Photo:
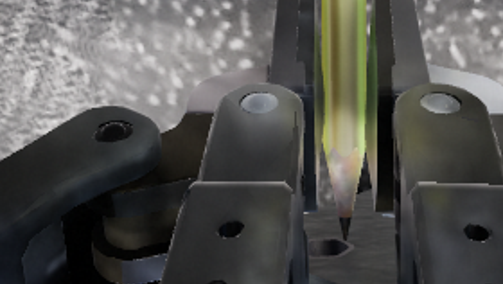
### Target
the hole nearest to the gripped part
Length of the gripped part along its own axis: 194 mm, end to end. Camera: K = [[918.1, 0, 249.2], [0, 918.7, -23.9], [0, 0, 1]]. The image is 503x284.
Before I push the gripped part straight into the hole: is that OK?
Not yet. Tilt the gripped part's rear end 3° left, pivoting on its leading end. Move the gripped part 4 mm left and 3 mm to the near side. Then push it straight in.
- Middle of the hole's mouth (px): (324, 247)
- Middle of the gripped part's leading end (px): (345, 240)
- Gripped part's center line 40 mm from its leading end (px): (344, 17)
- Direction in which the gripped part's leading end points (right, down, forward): [0.01, 1.00, 0.07]
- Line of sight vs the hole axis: 70°
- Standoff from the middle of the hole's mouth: 0 mm
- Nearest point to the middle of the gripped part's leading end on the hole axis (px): (324, 247)
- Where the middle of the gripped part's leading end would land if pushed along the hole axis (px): (345, 240)
